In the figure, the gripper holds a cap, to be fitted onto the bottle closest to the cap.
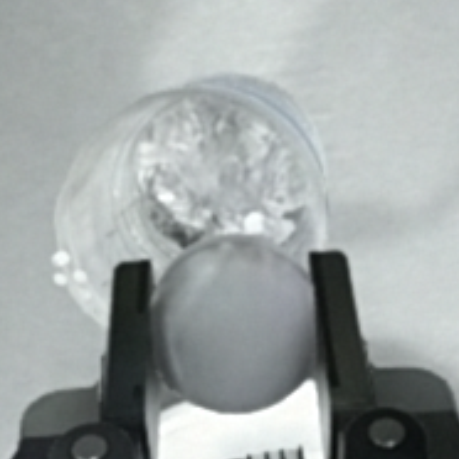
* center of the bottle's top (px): (163, 268)
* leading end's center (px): (235, 315)
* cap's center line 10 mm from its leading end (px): (235, 328)
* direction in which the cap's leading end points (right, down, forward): [-0.02, -0.18, 0.98]
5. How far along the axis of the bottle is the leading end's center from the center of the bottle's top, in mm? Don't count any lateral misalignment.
Can't tell exactly from nearly end-on: about 0 to 13 mm. A look from the side would help.
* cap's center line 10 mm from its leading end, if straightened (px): (231, 329)
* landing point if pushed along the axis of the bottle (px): (237, 306)
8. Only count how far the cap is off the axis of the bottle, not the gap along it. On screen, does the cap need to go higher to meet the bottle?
Yes
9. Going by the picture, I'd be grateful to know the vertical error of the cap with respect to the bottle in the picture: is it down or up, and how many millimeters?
Down, 6.9 mm
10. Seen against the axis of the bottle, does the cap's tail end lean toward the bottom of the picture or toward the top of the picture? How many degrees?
1° up
